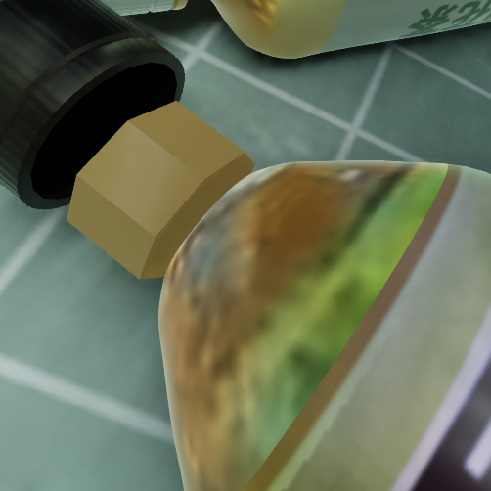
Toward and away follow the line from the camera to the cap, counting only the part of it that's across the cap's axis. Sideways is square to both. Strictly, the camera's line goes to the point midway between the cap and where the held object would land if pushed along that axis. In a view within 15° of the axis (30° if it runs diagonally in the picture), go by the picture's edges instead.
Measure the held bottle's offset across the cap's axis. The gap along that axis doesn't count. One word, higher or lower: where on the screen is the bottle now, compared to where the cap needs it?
lower
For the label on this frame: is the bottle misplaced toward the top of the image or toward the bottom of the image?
Bottom
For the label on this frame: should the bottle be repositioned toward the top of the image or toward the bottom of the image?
Top
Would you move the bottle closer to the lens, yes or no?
Yes
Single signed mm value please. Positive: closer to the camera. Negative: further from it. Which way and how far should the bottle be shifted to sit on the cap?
4
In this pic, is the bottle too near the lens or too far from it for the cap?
Too far
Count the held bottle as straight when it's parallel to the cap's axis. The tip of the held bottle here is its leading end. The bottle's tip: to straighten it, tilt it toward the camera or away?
Toward, by 4°.
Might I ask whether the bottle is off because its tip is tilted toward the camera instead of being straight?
No
